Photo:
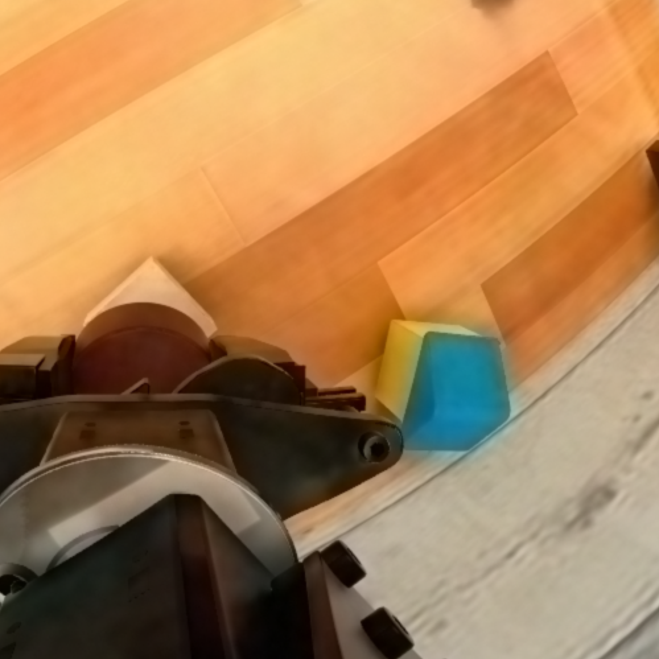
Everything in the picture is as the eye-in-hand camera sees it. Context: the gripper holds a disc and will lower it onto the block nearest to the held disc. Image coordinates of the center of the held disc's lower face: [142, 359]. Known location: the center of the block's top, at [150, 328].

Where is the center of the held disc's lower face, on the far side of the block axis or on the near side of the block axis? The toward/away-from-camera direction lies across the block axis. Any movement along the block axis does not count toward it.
Far side

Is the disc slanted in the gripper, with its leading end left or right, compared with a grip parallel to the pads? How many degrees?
0.0 deg

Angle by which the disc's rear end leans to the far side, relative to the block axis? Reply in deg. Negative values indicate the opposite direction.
+18.8
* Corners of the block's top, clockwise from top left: [81, 325], [153, 260], [219, 329], [147, 392]
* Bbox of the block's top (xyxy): [81, 260, 219, 392]
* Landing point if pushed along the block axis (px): [142, 349]
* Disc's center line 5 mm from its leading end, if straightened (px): [142, 364]
